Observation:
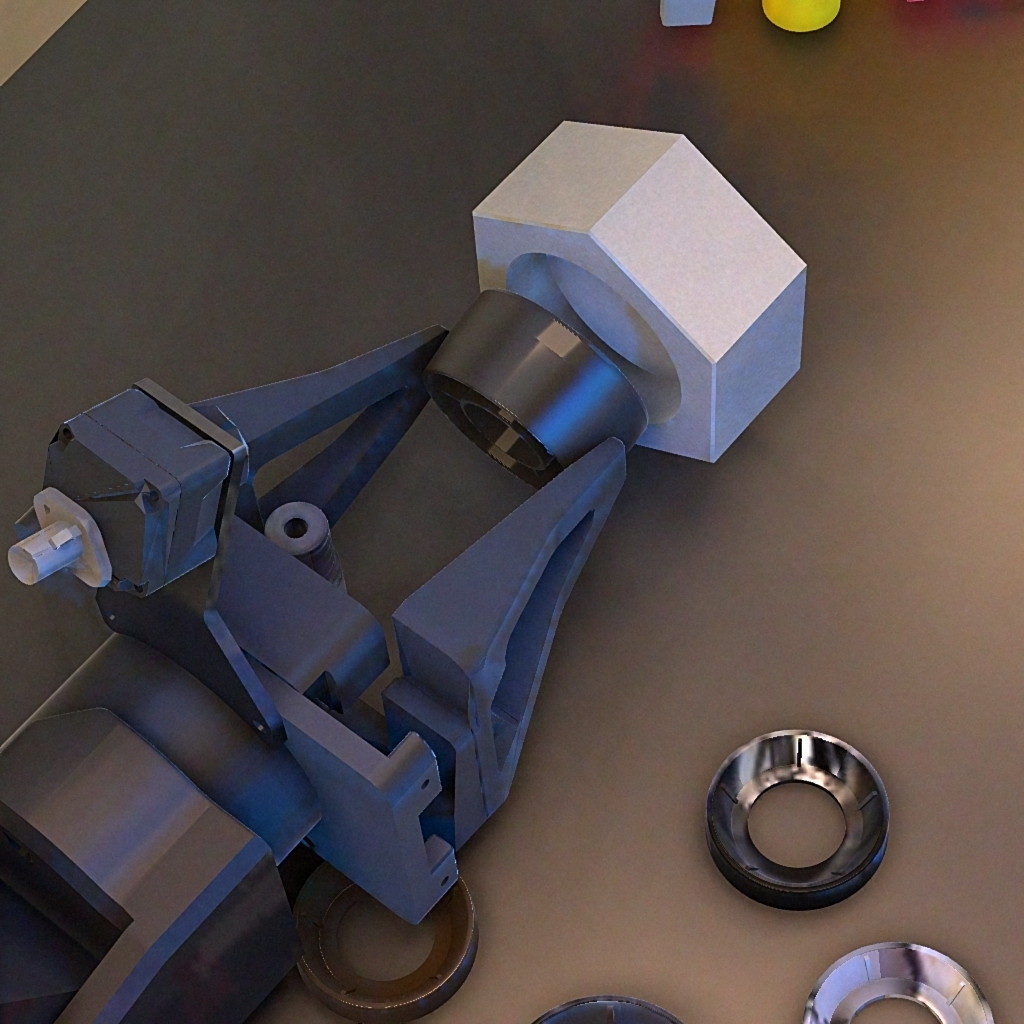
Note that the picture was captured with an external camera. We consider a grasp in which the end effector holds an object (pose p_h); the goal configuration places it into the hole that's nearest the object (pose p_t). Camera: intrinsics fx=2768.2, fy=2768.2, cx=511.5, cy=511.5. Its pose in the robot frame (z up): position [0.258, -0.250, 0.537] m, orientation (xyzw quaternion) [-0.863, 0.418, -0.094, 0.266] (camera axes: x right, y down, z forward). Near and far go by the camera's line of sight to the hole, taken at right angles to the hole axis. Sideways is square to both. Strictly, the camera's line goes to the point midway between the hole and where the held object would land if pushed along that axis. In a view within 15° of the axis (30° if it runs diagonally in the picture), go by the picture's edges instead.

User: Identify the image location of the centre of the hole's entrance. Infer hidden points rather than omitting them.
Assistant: x=592, y=339
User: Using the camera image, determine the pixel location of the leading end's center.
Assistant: x=565, y=358
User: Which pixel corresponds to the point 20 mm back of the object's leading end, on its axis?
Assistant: x=509, y=426
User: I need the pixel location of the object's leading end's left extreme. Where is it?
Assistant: x=483, y=289
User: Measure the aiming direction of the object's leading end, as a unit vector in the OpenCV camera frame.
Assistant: [0.62, -0.76, 0.21]
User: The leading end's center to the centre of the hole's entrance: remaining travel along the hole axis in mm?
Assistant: 5.1 mm
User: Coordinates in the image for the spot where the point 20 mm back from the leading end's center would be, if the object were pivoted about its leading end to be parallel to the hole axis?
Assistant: x=507, y=418
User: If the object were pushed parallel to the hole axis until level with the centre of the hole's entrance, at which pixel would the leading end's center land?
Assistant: x=580, y=343
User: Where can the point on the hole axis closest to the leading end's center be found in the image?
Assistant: x=577, y=355
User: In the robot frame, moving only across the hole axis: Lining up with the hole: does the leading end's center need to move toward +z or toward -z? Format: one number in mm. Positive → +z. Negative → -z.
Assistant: +4.2
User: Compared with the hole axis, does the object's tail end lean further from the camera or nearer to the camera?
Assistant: Further
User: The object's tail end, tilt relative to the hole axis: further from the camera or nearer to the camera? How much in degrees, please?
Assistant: Further, 10 degrees
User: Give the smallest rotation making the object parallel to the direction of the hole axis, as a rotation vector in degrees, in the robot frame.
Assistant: [0, 11, 1]
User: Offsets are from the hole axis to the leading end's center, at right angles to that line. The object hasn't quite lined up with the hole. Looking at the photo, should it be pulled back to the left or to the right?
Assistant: It should be pulled back to the right.
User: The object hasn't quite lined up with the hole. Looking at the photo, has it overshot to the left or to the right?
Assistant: It has overshot to the left.
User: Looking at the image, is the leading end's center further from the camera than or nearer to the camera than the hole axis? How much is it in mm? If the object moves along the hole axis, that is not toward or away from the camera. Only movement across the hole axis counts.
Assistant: Further, 5.4 mm
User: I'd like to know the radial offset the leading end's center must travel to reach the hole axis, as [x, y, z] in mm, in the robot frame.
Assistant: [0.0, -3.6, 4.2]
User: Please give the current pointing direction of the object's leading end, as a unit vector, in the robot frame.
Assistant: [0.98, -0.01, 0.19]
